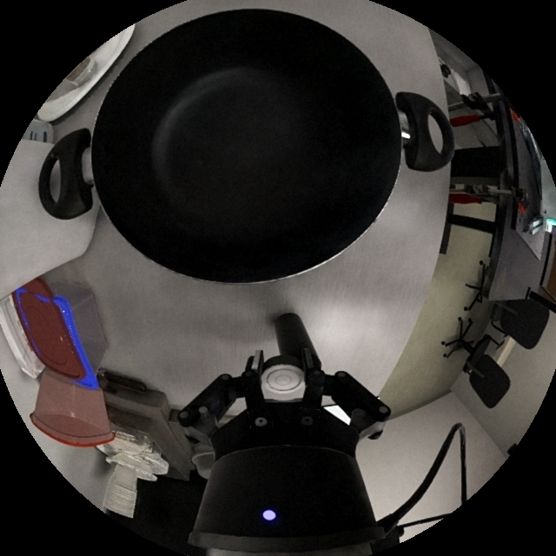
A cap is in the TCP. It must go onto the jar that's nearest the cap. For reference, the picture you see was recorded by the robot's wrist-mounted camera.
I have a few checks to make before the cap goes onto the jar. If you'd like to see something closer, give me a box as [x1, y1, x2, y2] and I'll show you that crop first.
[200, 290, 340, 430]
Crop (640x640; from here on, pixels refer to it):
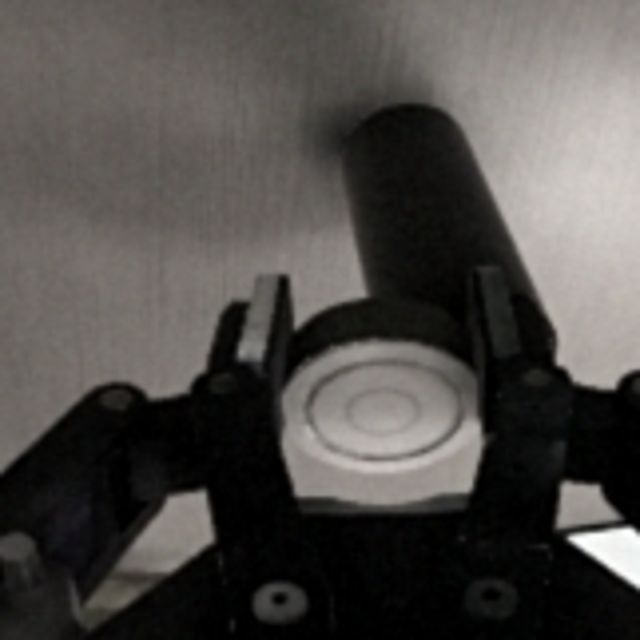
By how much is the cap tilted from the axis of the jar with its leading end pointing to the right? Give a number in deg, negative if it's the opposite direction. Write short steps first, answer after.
Leading end at [381, 367]
10 mm back along its center line: [382, 402]
If it were straight, that would be at [389, 402]
The difference has a component of 6.2 px to the left
At about 5.05 px/mm, that's 6.2 / 5.05 = 1.2 mm
Its tail end leans asin(1.2 / 10) = 7° that way, so its leading end points to the right
=> 7
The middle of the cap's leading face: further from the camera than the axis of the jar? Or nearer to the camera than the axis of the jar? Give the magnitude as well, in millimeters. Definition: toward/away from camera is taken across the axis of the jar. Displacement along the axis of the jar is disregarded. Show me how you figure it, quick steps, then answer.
Leading end at [381, 367], jar at [473, 366]
Gap along the axis ≈ 9.9 mm
Pushed straight on, it lands at [374, 334]
Its miss has a component of 56.2 px nearer to the camera
Scale that way ≈ 2.99 px/mm
Offset = 56.2 / 2.99 = 18.8 mm
=> nearer, 18.8 mm
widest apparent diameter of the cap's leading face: 196 px
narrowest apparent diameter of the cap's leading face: 130 px
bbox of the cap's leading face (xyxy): [283, 296, 479, 427]
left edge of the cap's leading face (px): [285, 381]
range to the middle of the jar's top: 21.7 cm
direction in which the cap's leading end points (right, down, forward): [-0.01, -0.36, 0.93]
